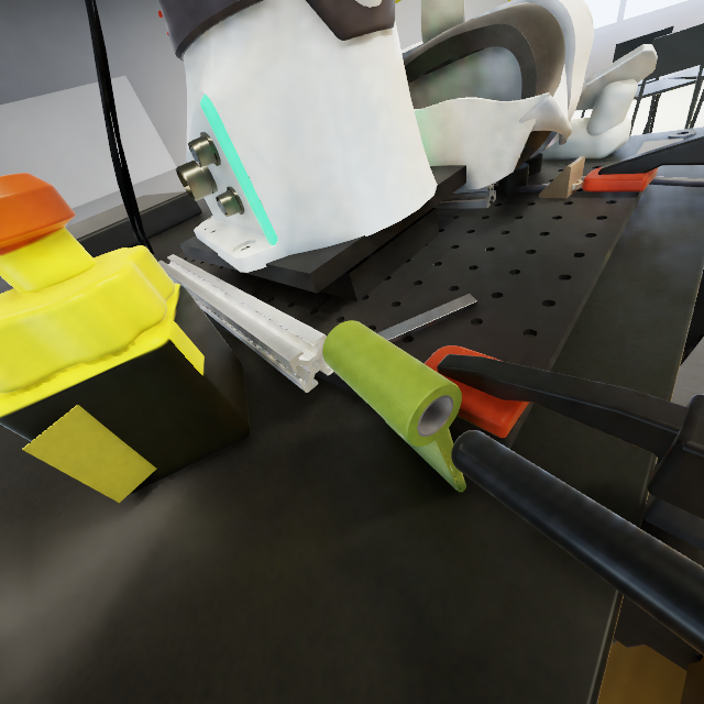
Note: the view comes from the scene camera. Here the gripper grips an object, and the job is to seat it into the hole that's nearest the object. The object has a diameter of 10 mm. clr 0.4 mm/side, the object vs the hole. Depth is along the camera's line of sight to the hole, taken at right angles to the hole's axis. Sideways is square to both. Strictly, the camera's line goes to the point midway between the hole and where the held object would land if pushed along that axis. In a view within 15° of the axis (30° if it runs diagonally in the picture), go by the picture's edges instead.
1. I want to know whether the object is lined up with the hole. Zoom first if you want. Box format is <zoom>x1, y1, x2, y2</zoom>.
<zoom>350, 340, 620, 610</zoom>
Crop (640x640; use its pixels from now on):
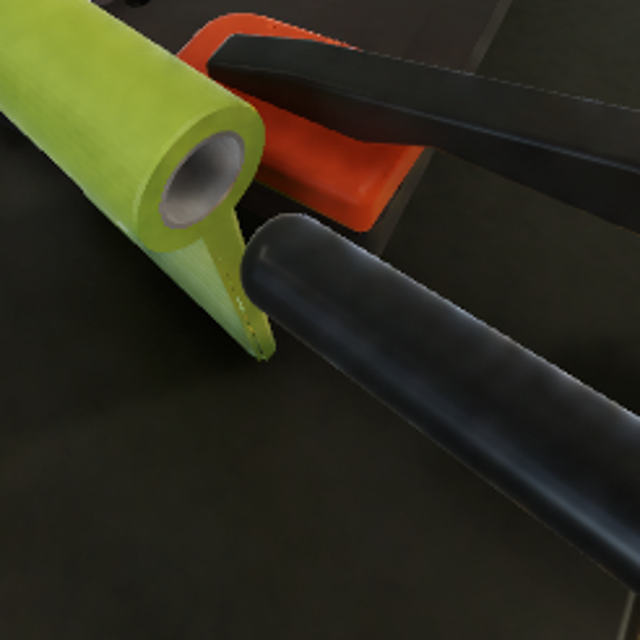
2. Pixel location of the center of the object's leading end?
(260, 246)
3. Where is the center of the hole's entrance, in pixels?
(203, 181)
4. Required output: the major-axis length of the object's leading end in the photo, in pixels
93
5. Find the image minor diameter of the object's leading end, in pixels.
41
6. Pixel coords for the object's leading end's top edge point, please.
(286, 207)
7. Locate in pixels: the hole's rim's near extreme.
(182, 163)
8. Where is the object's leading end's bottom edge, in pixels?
(234, 285)
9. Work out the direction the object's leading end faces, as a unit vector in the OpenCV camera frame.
[-0.58, -0.35, 0.74]
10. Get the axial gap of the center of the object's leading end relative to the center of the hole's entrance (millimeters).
8.3
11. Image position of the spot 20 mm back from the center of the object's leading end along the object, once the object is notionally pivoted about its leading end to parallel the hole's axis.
(460, 408)
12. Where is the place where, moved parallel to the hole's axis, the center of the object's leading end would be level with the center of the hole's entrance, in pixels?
(199, 196)
